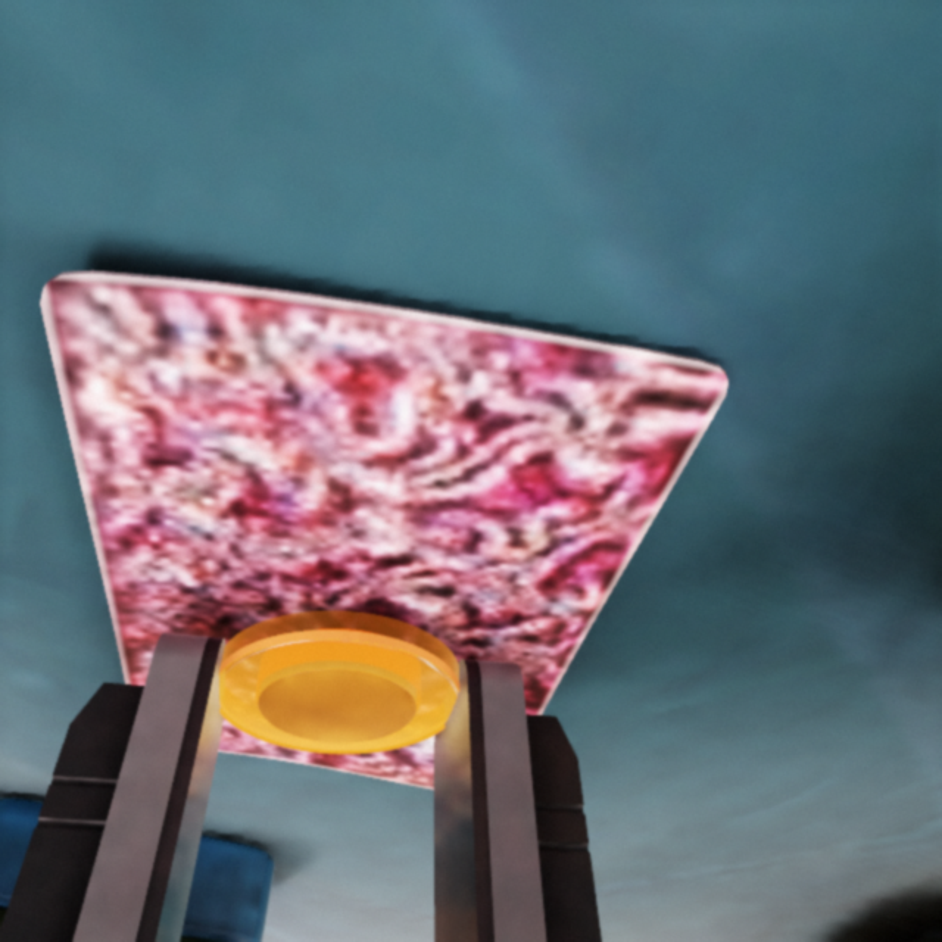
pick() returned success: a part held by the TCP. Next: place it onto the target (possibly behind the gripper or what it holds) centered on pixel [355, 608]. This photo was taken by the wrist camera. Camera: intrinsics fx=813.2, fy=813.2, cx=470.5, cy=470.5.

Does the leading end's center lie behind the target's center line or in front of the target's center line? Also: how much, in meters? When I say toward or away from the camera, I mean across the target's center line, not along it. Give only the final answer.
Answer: 0.008 m behind
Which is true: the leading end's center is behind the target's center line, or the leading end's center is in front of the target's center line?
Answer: Behind
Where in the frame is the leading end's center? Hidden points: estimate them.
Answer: [341, 668]
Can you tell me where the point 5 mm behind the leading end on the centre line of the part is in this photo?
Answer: [338, 706]
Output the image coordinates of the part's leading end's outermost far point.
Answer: [335, 721]
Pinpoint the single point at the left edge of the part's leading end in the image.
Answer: [219, 661]
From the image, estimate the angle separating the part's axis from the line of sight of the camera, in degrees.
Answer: 61
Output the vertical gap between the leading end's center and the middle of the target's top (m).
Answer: 0.003
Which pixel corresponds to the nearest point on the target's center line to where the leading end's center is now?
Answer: [352, 633]
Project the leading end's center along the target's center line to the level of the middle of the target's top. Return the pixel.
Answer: [344, 644]
